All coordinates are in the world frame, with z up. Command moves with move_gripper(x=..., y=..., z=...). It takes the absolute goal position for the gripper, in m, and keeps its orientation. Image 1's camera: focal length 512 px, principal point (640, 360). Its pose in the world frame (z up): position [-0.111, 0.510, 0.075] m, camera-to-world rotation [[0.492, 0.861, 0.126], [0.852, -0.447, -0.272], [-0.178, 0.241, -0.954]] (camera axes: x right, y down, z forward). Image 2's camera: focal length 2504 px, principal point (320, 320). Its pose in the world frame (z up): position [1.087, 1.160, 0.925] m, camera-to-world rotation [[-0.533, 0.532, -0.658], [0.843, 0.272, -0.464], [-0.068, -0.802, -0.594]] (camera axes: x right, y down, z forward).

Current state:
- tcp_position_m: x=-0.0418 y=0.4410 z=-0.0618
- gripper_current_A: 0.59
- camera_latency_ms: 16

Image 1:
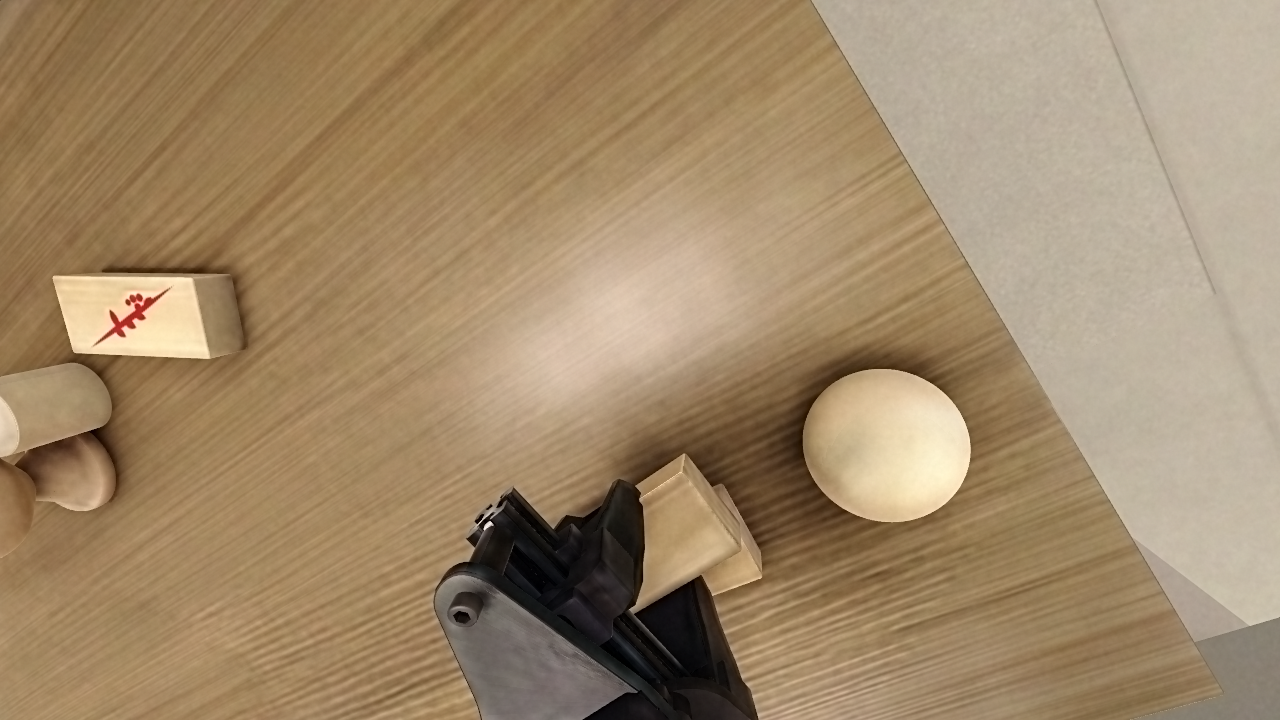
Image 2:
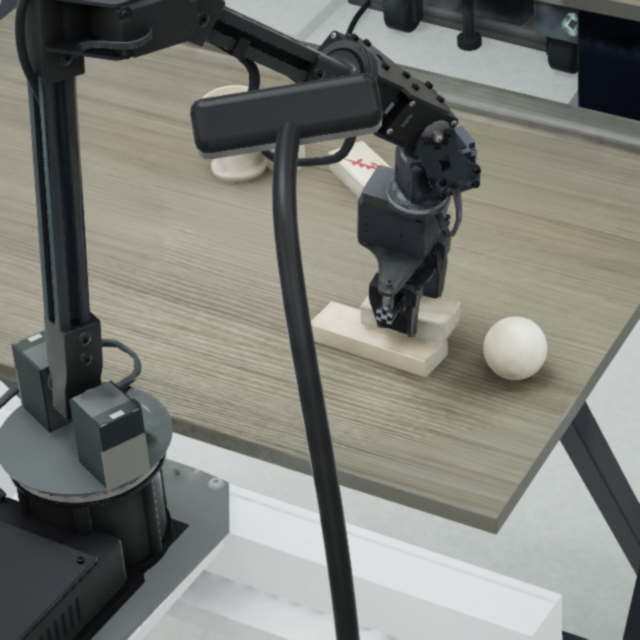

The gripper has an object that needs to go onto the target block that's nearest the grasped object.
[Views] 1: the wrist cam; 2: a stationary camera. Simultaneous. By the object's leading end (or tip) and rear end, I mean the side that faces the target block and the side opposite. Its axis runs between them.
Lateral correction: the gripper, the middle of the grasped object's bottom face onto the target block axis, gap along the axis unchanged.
move_gripper(x=-0.0258, y=0.4248, z=-0.0618)
